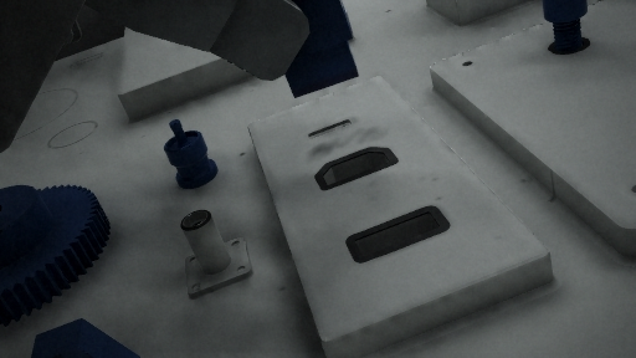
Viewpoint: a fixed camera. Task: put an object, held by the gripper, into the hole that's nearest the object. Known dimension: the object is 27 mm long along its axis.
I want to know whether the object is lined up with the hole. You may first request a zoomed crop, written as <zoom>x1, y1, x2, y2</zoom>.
<zoom>170, 0, 470, 300</zoom>
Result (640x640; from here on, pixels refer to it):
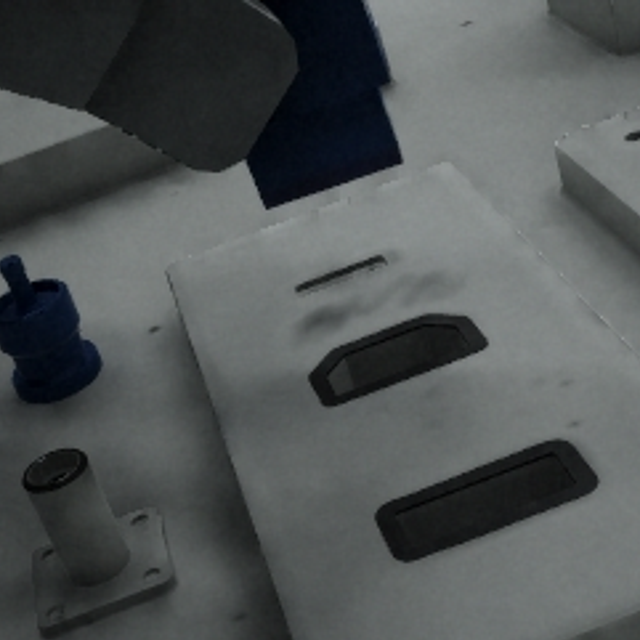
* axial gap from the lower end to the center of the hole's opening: 26 mm
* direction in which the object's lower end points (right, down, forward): [0.33, 0.80, 0.50]
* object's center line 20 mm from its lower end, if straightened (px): (286, 21)
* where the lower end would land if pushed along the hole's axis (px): (386, 349)
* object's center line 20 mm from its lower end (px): (276, 25)
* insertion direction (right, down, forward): [0.28, 0.82, 0.50]
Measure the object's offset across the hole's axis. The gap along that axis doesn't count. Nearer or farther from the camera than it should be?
farther
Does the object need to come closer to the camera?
Yes.
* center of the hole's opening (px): (393, 354)
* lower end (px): (333, 174)
